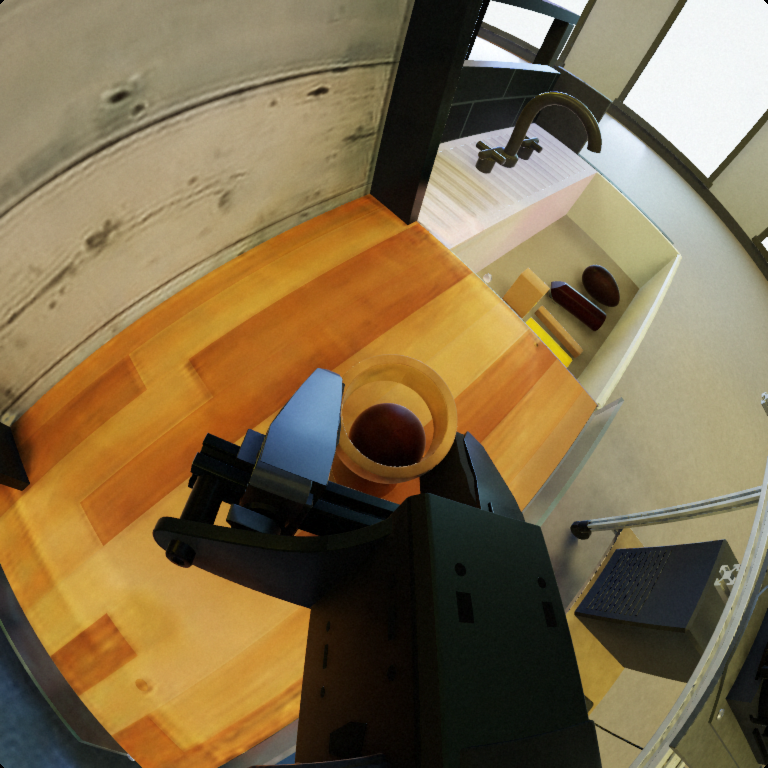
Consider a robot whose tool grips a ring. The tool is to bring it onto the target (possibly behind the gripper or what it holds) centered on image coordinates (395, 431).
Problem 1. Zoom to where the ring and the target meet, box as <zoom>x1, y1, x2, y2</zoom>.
<zoom>290, 320, 450, 480</zoom>
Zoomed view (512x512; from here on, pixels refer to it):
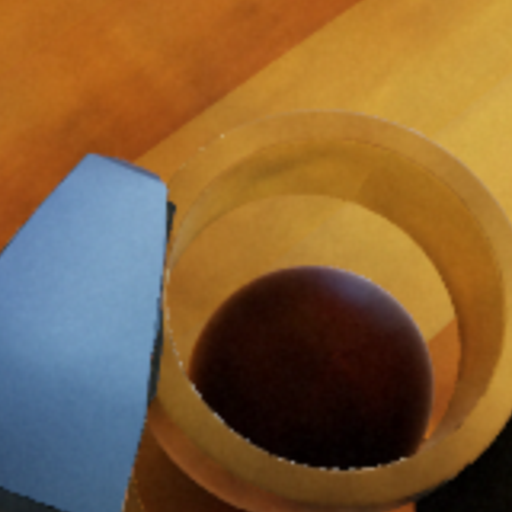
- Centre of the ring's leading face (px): [311, 338]
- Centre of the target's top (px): [337, 355]
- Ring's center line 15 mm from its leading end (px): [339, 298]
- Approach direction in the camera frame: [-0.18, 0.37, 0.91]
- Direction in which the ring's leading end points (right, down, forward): [-0.17, 0.36, 0.92]
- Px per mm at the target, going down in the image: 8.6
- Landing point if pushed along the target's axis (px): [306, 345]
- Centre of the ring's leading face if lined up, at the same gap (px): [343, 348]
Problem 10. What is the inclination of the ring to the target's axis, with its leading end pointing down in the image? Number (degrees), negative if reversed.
-1
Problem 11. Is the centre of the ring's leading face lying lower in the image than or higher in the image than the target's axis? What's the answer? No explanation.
Higher
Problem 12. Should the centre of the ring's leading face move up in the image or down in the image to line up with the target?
Down
